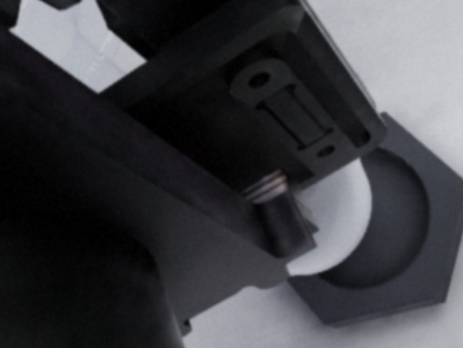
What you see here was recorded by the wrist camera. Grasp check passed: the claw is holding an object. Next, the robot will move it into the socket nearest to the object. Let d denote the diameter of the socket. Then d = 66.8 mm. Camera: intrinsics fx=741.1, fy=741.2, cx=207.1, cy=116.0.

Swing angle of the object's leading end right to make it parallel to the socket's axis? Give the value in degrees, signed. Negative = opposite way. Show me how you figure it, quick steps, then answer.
Leading end at [304, 205]
50 mm back along its center line: [259, 176]
If it were straight, that would be at [258, 175]
The difference has a component of 0.7 px right
At about 2.33 px/mm, that's 0.7 / 2.33 = 0.3 mm
Its back end leans asin(0.3 / 50) = 0° that way
So: 0
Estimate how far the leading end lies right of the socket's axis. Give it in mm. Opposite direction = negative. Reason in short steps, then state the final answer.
Leading end at [304, 205], socket at [355, 214]
Gap along the axis ≈ 16.3 mm
Pushed straight in, it lands at [316, 213]
Its miss has a component of 38.5 px left
Scale that way ≈ 2.08 px/mm
Offset = 38.5 / 2.08 = 18.5 mm
So: -18.5
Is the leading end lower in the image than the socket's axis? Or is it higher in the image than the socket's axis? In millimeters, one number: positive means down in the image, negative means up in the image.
-2.8
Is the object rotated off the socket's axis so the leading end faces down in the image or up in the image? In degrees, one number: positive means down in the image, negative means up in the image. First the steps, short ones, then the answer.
Leading end at [304, 205]
50 mm back along its center line: [259, 176]
If it were straight, that would be at [258, 175]
The difference has a component of 0.7 px down in the image
At about 2.41 px/mm, that's 0.7 / 2.41 = 0.3 mm
Its back end leans asin(0.3 / 50) = 0° that way
So: 0
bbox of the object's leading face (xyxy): [241, 139, 372, 274]
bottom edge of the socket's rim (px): [361, 288]
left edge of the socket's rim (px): [287, 222]
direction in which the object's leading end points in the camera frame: [0.46, 0.33, 0.82]
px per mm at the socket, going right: 2.1
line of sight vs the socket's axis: 21 deg
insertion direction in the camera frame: [0.47, 0.33, 0.82]
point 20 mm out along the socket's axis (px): [341, 204]
